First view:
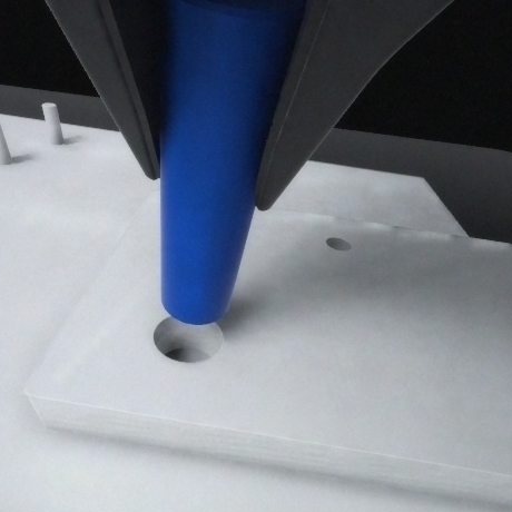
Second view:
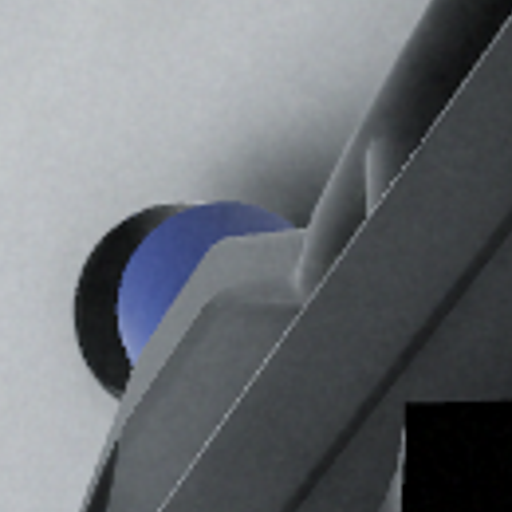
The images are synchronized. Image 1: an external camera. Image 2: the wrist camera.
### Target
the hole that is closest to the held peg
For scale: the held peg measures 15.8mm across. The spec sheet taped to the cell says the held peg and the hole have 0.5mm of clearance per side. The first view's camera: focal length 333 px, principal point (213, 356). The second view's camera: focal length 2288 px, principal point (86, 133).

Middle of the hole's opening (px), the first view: (188, 335)
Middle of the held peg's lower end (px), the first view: (195, 298)
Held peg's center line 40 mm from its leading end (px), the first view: (222, 89)
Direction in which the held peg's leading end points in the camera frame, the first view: [-0.13, 0.53, 0.84]
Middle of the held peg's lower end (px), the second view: (222, 304)
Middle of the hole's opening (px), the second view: (183, 311)
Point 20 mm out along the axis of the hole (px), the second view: (224, 334)
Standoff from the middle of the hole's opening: 10.6 mm
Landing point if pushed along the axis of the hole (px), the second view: (200, 293)
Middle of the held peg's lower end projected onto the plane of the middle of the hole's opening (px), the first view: (193, 331)

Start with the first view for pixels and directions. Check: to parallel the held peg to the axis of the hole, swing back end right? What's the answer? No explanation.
No

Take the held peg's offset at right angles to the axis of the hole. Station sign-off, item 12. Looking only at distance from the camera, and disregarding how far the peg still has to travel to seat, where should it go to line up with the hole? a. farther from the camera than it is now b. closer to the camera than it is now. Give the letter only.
b

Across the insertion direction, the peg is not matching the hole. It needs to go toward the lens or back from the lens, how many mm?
Toward the lens, 1.6 mm.

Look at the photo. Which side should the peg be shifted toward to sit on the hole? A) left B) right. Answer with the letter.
A

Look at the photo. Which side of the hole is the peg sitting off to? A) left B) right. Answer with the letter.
B

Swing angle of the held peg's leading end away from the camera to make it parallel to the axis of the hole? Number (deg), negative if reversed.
-10

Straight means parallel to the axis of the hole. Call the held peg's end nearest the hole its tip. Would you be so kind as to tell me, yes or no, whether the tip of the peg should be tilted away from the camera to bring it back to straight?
No
